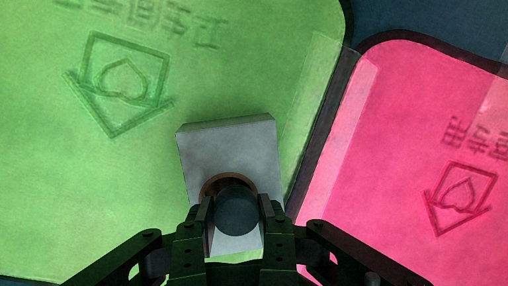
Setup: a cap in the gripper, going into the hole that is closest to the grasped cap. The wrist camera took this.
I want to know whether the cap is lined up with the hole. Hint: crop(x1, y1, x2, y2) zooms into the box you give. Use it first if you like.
crop(190, 150, 300, 260)
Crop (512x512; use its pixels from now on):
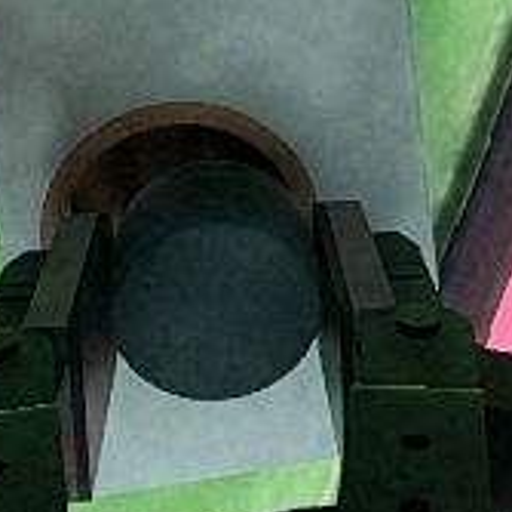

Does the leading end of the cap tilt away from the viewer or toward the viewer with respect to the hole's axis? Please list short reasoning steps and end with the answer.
Leading end at (213, 245)
10 mm back along its center line: (215, 284)
If it were straight, that would be at (215, 279)
The difference has a component of 5.1 px away from the viewer
At about 6.42 px/mm, that's 5.1 / 6.42 = 0.8 mm
Its tail end leans asin(0.8 / 10) = 5° that way, so its leading end points toward the viewer
Answer: Toward

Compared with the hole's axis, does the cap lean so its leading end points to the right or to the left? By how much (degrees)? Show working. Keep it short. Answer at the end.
Leading end at (213, 245)
10 mm back along its center line: (215, 284)
If it were straight, that would be at (215, 279)
The difference has a component of 0.0 px to the right
At about 7.12 px/mm, that's 0.0 / 7.12 = 0.0 mm
Its tail end leans asin(0.0 / 10) = 0° that way
Answer: 0°
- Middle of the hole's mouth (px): (181, 232)
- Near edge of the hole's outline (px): (178, 123)
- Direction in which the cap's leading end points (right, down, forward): [-0.09, -0.34, 0.94]
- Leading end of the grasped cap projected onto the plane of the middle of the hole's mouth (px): (212, 234)
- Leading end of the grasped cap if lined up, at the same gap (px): (181, 243)
